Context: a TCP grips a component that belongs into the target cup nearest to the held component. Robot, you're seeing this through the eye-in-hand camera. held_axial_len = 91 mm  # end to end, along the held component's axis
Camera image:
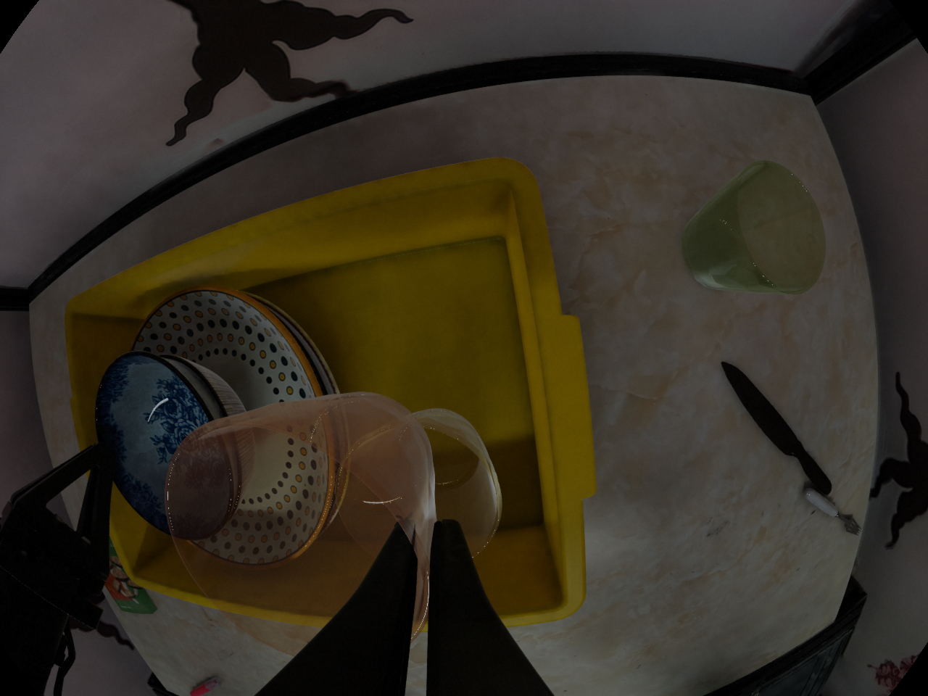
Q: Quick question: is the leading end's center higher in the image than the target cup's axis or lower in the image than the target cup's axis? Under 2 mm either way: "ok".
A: Higher

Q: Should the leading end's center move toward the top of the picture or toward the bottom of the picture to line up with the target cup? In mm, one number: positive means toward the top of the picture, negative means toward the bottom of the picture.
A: -26

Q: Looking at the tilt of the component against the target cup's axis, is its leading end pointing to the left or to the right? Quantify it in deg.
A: 0°

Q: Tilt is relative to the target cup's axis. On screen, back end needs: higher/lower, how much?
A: Higher, 3°

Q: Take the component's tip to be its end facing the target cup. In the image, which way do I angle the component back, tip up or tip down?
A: Tip down
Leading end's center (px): [368, 454]
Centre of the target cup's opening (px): [415, 504]
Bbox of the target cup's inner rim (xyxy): [338, 428, 497, 570]
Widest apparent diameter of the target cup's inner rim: 162 px
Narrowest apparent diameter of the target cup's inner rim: 139 px
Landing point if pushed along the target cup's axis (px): [369, 453]
